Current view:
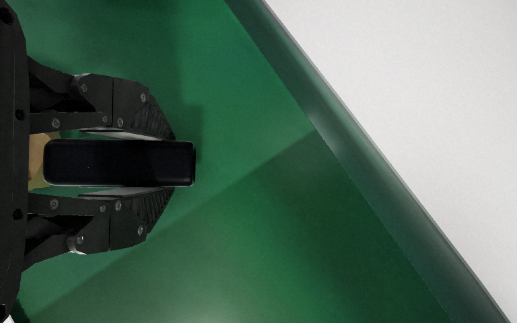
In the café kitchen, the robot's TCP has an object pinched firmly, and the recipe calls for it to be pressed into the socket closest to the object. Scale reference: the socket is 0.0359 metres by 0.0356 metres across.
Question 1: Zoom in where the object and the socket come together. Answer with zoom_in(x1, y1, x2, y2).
zoom_in(0, 43, 280, 323)
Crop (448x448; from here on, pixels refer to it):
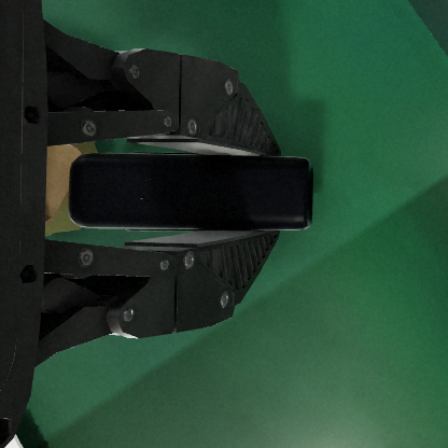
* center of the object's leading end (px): [89, 190]
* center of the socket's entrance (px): [40, 180]
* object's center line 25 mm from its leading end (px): [148, 191]
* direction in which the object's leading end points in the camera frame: [-1.00, -0.02, -0.06]
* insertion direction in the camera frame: [-0.94, -0.32, -0.07]
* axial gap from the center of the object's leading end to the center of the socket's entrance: 13.5 mm
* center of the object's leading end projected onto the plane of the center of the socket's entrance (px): [58, 180]
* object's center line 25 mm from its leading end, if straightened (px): [146, 209]
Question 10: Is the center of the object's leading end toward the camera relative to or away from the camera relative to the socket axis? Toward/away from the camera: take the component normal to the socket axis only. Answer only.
away
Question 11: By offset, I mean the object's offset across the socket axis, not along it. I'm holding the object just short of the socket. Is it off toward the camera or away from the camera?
It's off away from the camera.
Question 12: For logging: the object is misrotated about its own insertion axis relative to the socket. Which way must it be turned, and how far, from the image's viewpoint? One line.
clockwise 9 degrees
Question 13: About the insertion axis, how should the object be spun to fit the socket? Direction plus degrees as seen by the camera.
CW 9°
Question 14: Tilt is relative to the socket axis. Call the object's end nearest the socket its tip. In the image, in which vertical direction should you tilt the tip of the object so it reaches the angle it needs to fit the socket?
Up
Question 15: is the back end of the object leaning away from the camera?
no
